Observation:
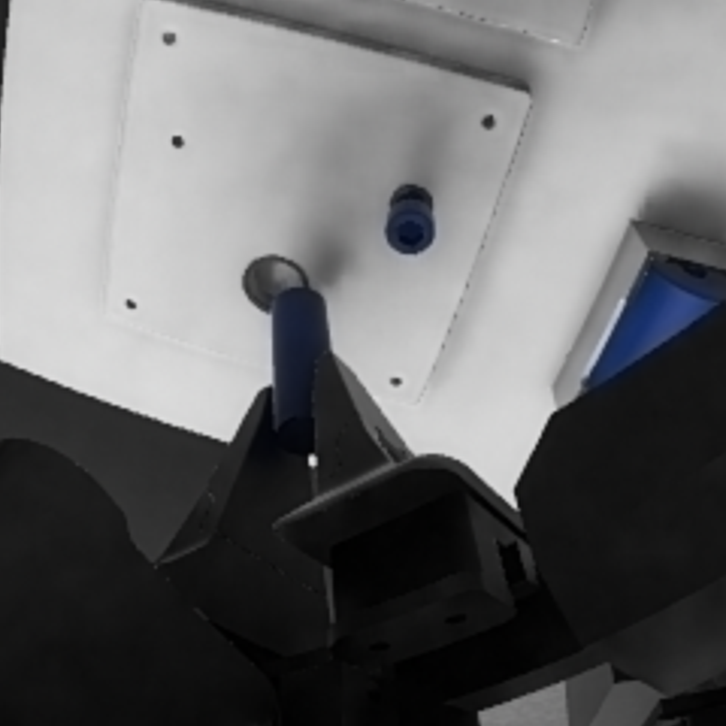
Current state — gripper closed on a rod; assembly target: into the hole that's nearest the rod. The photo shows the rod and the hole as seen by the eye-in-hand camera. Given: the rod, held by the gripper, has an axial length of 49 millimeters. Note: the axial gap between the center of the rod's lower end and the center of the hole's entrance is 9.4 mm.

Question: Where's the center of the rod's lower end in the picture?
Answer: (298, 307)
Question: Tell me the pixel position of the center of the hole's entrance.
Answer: (275, 286)
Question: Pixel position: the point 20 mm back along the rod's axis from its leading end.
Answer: (302, 354)
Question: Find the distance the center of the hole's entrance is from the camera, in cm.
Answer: 20.8 cm
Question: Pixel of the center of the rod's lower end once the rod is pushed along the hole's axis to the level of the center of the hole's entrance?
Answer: (303, 290)
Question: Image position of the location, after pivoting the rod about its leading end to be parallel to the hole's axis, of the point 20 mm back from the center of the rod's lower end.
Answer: (286, 346)
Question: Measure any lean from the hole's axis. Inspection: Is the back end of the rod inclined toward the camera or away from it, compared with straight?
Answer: The back end is inclined 4° away from the camera.
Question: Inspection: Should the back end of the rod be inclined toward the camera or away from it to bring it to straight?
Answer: The back end should be inclined 4° toward the camera.
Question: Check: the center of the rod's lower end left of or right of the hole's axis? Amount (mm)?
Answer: 8 mm right
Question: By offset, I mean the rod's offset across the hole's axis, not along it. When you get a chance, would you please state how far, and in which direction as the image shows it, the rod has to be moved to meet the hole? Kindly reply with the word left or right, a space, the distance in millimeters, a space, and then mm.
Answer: left 8 mm
